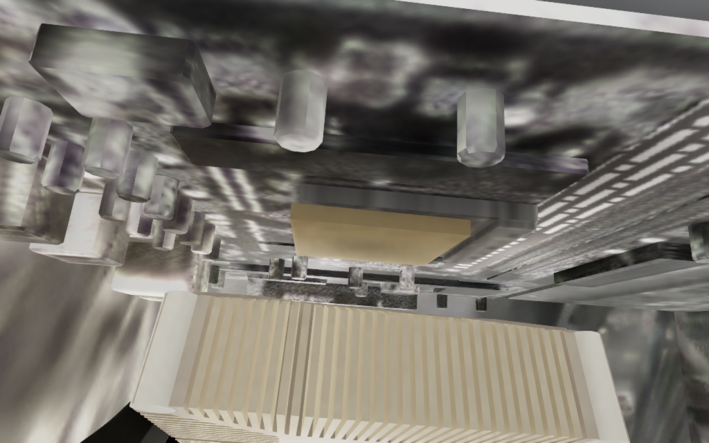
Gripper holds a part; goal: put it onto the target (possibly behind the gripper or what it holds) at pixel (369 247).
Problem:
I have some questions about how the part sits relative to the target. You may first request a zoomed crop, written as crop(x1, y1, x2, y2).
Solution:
crop(180, 43, 580, 443)
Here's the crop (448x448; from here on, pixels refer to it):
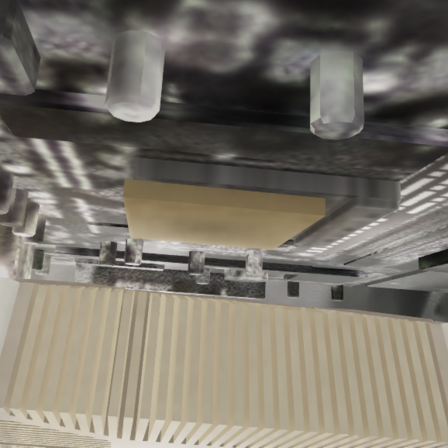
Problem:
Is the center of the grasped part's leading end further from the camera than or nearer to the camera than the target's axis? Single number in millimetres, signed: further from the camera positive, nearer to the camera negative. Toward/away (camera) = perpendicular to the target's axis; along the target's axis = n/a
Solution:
-0.8
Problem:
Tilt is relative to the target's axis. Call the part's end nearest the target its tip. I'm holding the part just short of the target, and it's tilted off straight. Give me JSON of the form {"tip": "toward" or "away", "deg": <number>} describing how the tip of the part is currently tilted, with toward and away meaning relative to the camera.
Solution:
{"tip": "away", "deg": 18}
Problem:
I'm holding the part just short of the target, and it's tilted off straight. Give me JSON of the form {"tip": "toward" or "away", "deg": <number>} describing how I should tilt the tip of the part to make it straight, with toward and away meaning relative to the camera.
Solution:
{"tip": "toward", "deg": 18}
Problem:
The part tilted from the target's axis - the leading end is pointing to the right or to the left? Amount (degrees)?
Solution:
left, 1 degree
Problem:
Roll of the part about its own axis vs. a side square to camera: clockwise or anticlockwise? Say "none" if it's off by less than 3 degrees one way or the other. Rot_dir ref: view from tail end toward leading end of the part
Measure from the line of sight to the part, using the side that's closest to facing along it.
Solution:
clockwise
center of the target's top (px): (212, 228)
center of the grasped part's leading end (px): (206, 324)
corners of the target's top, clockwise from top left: (121, 196), (327, 215), (273, 250), (128, 238)
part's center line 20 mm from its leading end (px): (202, 423)
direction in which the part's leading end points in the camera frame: [0.05, -0.83, 0.56]
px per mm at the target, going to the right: 4.3
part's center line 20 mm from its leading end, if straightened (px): (200, 423)
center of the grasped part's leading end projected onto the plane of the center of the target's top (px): (211, 228)
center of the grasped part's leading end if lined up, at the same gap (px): (206, 324)
